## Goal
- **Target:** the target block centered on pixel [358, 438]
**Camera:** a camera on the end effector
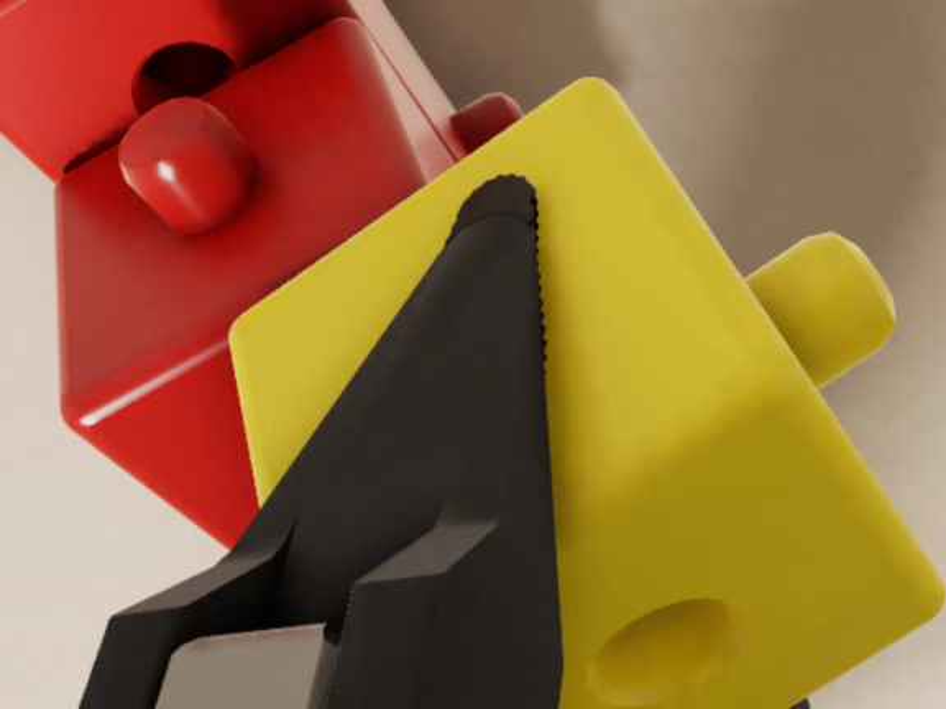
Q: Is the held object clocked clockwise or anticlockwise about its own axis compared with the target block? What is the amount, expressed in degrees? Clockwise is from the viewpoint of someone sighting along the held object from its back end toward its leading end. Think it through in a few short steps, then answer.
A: Across its leading end, its midline runs from (354, 429) to (688, 202)
Matched to the target block, that would run from (344, 420) to (695, 214)
So it's rolled about 5° anticlockwise
So: 5 deg anticlockwise
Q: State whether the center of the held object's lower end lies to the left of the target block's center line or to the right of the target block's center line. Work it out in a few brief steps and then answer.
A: Leading end at (518, 318), target block at (358, 438)
Gap along the axis ≈ 1.7 mm
Pushed straight on, it lands at (512, 306)
Its miss has a component of 190.8 px to the right
Scale that way ≈ 11.59 px/mm
Offset = 190.8 / 11.59 = 16.5 mm
So: Right
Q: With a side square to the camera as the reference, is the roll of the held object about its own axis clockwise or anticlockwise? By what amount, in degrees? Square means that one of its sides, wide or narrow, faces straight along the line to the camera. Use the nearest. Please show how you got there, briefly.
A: Across its leading end, its midline runs from (354, 429) to (688, 202)
Square to the camera, that would run from (328, 402) to (703, 236)
So it's rolled about 14° anticlockwise
So: 14 deg anticlockwise
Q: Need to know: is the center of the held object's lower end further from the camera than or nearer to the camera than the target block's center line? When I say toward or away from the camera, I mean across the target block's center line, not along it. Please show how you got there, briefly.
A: Leading end at (518, 318), target block at (358, 438)
Gap along the axis ≈ 1.7 mm
Pushed straight on, it lands at (512, 306)
Its miss has a component of 72.1 px nearer to the camera
Scale that way ≈ 8.14 px/mm
Offset = 72.1 / 8.14 = 8.9 mm
So: Nearer
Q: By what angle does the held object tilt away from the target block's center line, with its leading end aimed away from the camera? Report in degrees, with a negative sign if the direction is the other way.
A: +1
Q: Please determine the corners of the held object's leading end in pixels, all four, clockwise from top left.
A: (215, 319), (590, 56), (764, 317), (463, 516)
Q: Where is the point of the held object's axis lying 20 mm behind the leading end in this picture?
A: (594, 488)
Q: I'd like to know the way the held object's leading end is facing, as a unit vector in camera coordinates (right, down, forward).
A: [-0.34, -0.65, 0.68]
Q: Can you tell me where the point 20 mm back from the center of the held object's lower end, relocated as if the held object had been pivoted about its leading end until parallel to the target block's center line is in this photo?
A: (596, 489)
